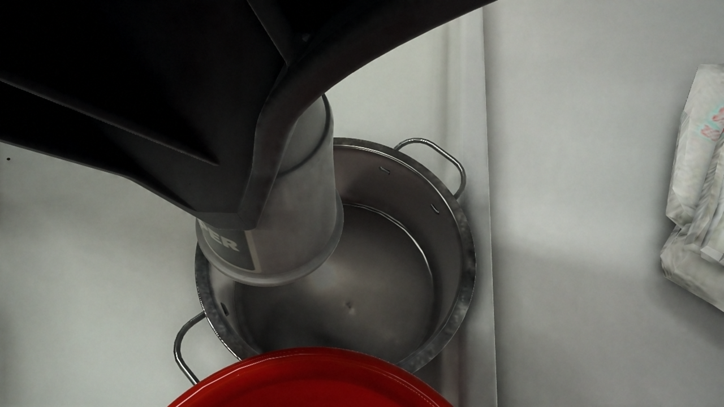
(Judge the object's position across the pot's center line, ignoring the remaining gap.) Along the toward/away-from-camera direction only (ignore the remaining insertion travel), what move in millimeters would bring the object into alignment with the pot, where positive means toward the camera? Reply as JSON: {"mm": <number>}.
{"mm": 3}
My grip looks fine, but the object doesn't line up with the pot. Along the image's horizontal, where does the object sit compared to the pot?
To the left of it.
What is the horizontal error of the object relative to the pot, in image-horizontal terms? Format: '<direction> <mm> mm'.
left 21 mm
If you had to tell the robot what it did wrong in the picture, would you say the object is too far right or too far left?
I'd say it's too far left.
